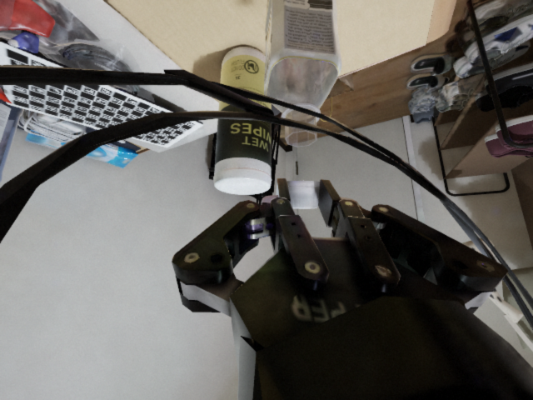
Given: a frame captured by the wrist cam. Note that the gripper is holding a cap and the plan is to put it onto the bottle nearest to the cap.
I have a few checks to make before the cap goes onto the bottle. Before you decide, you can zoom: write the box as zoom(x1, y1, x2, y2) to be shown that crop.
zoom(240, 110, 350, 220)
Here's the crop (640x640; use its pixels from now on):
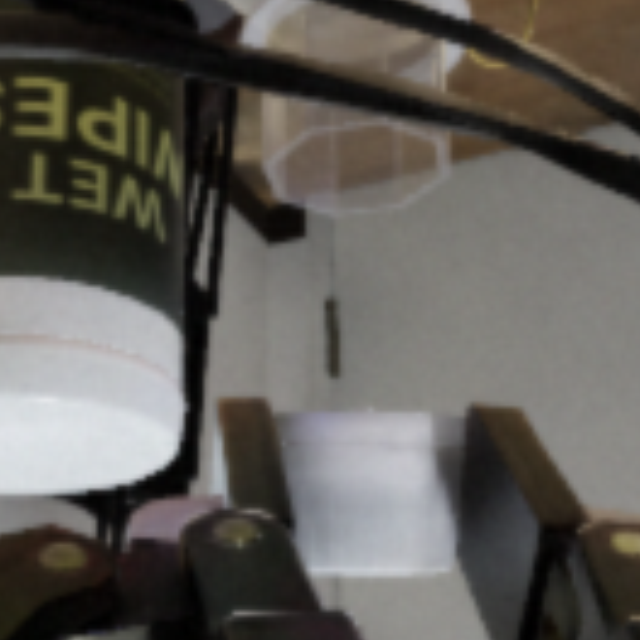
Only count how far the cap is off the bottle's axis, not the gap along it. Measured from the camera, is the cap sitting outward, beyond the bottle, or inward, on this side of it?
Outward
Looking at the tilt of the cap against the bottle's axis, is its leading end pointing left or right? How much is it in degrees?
Right, 2°
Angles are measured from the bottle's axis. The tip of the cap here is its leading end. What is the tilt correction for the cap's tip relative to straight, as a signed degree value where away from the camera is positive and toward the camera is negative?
+14°
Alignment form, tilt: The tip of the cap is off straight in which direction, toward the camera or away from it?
The tip is off straight by 14° toward the camera.
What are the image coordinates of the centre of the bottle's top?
(357, 171)
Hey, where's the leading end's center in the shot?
(351, 420)
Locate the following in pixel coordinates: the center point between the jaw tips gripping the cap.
(357, 466)
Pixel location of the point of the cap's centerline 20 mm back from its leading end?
(350, 557)
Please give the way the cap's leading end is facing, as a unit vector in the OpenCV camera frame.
[0.01, -1.00, -0.01]
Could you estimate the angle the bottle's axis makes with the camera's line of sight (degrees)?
61°
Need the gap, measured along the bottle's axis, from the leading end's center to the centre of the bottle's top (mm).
32.3 mm
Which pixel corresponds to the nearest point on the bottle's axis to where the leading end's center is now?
(363, 388)
